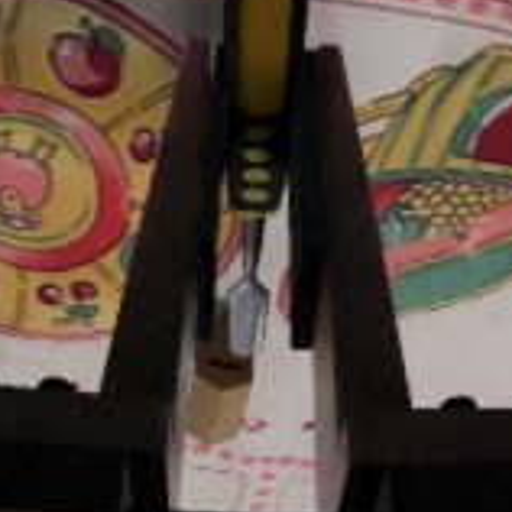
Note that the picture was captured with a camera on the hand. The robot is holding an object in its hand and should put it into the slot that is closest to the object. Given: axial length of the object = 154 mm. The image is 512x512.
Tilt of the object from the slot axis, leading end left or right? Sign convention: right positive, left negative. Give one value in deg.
7
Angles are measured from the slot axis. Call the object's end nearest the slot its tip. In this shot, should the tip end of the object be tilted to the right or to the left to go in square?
It should be tilted to the left.
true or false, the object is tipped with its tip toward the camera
false
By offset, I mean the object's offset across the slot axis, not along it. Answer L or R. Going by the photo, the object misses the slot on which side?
R
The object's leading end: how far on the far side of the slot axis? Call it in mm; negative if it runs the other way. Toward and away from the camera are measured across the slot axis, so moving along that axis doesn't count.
-6
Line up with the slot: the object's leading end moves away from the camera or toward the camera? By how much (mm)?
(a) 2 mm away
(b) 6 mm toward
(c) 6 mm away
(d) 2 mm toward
c
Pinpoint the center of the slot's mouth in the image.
(224, 365)
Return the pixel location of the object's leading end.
(245, 355)
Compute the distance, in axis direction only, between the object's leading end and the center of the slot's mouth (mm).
13
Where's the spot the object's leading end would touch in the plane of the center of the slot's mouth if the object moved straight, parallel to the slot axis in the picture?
(235, 390)
